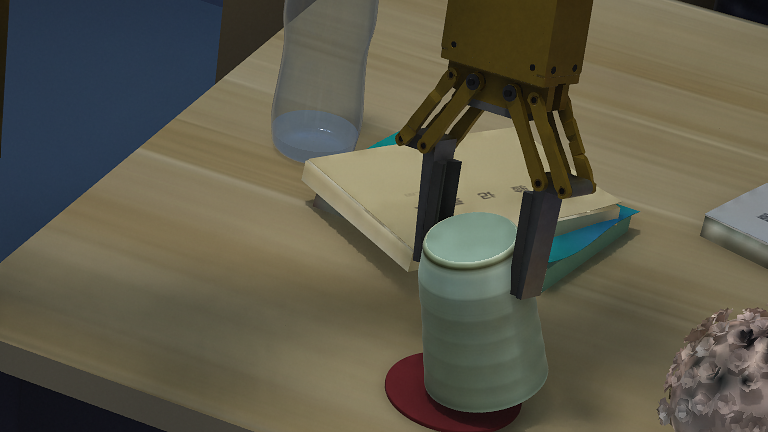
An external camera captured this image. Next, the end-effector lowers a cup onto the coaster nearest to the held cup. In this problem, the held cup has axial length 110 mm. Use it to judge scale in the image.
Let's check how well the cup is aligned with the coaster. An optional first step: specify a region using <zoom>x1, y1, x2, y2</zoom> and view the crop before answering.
<zoom>320, 112, 640, 432</zoom>
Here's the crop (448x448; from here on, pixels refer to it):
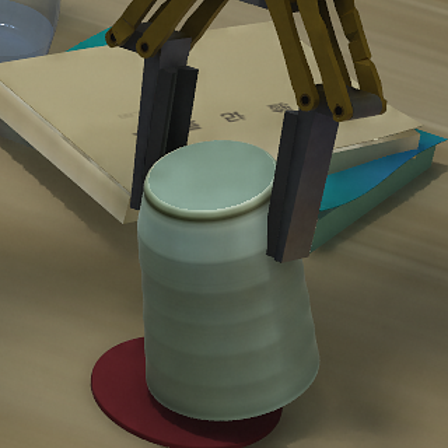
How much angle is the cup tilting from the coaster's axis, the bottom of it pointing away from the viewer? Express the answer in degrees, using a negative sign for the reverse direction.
4
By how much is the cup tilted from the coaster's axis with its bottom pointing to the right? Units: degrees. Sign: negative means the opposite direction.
12
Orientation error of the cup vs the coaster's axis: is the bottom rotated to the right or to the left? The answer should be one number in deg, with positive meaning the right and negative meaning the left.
12
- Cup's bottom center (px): (232, 369)
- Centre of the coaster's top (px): (187, 389)
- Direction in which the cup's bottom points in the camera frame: [0.09, 0.84, 0.54]
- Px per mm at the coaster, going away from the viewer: 1.2
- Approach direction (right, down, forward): [-0.12, 0.86, 0.50]
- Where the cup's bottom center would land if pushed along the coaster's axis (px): (228, 394)
